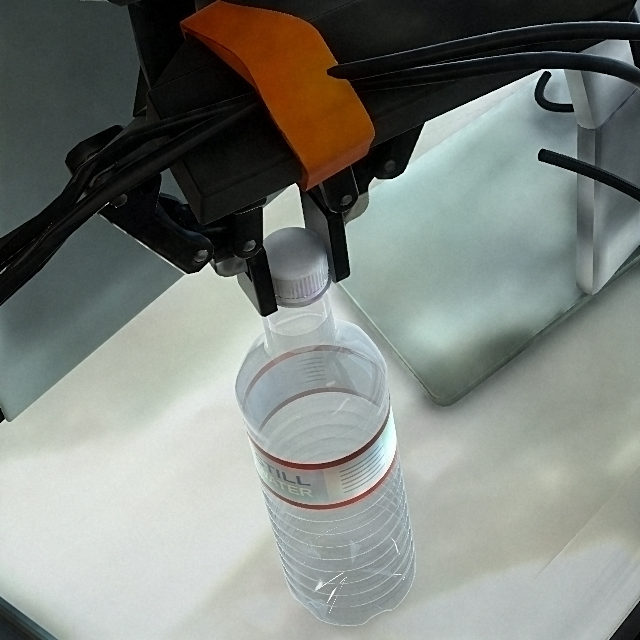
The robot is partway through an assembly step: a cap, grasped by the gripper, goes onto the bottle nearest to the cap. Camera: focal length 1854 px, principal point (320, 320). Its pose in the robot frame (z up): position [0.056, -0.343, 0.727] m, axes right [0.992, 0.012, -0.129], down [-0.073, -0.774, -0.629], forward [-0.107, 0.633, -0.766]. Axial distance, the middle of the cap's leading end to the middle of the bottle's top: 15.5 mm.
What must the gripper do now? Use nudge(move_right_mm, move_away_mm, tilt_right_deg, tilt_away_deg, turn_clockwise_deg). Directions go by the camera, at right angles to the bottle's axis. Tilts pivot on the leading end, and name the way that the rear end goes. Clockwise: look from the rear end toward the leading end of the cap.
nudge(-2.4, 0.0, -2, 1, 0)

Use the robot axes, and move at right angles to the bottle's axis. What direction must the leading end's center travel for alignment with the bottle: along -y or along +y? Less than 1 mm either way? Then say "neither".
neither

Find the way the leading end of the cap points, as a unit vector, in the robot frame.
[-0.03, 0.02, -1.00]

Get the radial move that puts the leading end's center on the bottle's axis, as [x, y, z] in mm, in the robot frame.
[-2.3, -0.4, 0.0]

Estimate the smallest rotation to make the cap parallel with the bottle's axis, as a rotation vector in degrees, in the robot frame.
[-1, -2, 0]

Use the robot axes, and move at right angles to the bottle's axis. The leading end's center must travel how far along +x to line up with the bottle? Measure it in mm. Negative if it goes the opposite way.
-2.3
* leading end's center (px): (295, 280)
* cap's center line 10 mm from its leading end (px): (292, 262)
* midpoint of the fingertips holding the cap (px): (295, 281)
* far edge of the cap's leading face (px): (289, 252)
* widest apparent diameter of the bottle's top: 58 px
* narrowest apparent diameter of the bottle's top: 44 px
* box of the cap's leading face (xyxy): [259, 252, 332, 308]
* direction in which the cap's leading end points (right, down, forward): [0.10, 0.62, 0.78]
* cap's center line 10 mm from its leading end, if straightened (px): (292, 262)
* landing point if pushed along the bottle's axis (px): (301, 306)
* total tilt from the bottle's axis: 2 deg
